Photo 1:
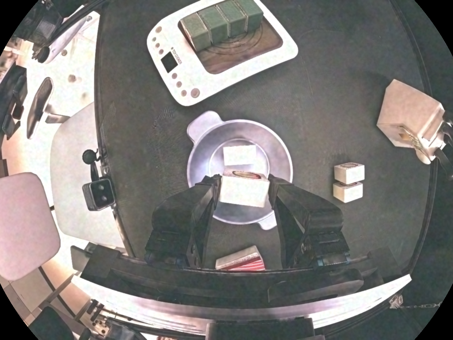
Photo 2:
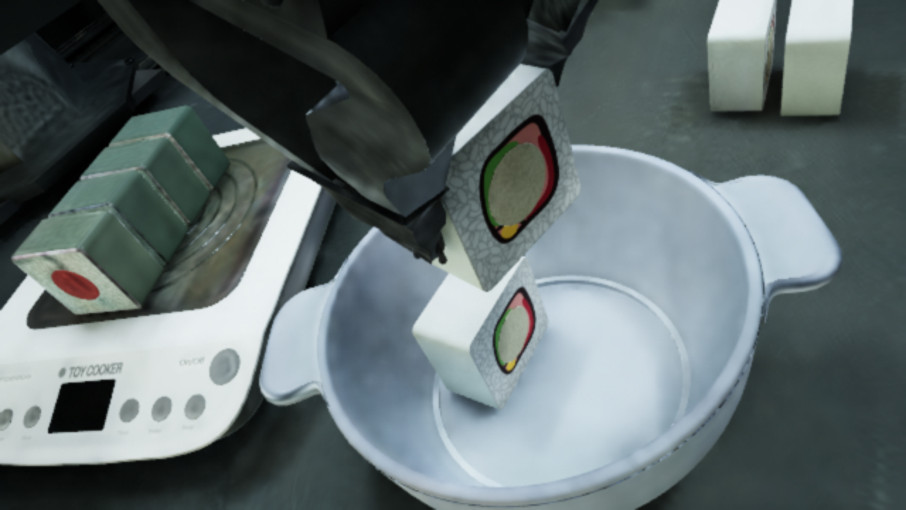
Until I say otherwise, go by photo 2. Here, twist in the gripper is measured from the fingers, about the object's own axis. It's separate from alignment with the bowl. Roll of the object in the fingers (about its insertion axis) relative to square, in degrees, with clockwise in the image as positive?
7°
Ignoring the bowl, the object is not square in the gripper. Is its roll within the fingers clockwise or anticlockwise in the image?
Clockwise
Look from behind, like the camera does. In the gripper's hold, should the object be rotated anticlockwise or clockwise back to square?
It should be rotated anticlockwise by 7 degrees.
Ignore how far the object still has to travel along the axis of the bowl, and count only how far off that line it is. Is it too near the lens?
Yes
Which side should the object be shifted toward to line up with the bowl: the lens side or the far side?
the far side
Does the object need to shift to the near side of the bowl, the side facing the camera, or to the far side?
far
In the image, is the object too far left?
No
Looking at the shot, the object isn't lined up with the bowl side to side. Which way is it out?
Right
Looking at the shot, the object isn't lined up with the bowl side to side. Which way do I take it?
Left
